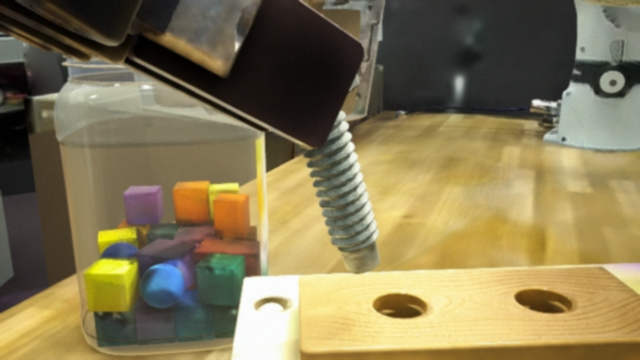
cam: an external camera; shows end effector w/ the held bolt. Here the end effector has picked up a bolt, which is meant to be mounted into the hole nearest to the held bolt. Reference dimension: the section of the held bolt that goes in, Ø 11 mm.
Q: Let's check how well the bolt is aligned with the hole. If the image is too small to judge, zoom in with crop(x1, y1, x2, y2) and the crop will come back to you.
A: crop(190, 0, 550, 360)
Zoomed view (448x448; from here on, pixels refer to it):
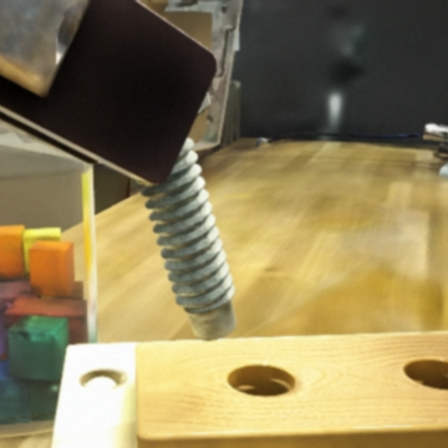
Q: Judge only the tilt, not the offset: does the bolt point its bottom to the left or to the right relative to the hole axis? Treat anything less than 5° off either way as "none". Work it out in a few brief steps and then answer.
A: Bottom at (216, 330)
30 mm back along its center line: (172, 185)
If it were straight, that would be at (217, 175)
The difference has a component of 43.9 px to the left
At about 5.62 px/mm, that's 43.9 / 5.62 = 7.8 mm
Its rear end leans asin(7.8 / 30) = 15° that way, so its bottom points to the right
=> right
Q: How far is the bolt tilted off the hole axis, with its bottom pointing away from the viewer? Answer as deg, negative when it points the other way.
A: 7
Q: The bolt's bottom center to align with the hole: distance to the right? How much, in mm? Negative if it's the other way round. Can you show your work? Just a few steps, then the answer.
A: Bottom at (216, 330), hole at (261, 379)
Gap along the axis ≈ 12.5 mm
Pushed straight in, it lands at (215, 389)
Its miss has a component of 45.3 px to the left
Scale that way ≈ 5.09 px/mm
Offset = 45.3 / 5.09 = 8.9 mm
=> 8.9
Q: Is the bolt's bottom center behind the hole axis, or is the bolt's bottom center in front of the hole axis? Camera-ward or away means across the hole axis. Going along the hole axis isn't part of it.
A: in front
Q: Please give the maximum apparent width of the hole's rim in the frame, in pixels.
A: 68
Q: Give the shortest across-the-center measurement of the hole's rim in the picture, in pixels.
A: 32
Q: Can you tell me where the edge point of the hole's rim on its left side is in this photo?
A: (227, 377)
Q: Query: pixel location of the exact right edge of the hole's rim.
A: (295, 380)
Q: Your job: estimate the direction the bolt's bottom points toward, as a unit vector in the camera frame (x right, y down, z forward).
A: [0.28, 0.90, 0.33]
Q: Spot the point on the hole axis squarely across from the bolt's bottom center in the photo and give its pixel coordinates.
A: (262, 321)
